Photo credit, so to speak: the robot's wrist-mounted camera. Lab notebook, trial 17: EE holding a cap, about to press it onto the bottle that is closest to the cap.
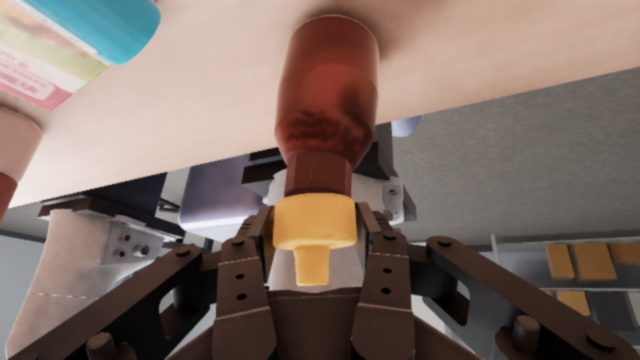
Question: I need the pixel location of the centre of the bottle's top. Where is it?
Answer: (316, 199)
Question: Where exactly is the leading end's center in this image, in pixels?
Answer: (314, 203)
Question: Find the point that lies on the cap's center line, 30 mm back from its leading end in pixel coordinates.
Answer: (317, 264)
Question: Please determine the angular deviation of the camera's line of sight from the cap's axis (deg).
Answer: 76 deg
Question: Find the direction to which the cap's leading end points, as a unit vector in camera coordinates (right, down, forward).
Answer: [-0.04, -0.95, 0.32]
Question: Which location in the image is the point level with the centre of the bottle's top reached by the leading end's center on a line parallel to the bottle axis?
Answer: (315, 196)
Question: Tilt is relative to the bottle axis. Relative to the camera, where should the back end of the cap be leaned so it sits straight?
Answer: Toward the camera
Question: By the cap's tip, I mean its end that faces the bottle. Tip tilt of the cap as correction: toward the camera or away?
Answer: As correction, the tip should be tilted 5° away from the camera.
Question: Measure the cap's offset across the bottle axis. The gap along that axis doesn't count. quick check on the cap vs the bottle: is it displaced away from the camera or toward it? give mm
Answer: toward the camera, 3.4 mm
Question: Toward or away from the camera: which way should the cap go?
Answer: Away from the camera
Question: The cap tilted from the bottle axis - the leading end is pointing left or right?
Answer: left
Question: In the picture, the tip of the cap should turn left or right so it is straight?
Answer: right
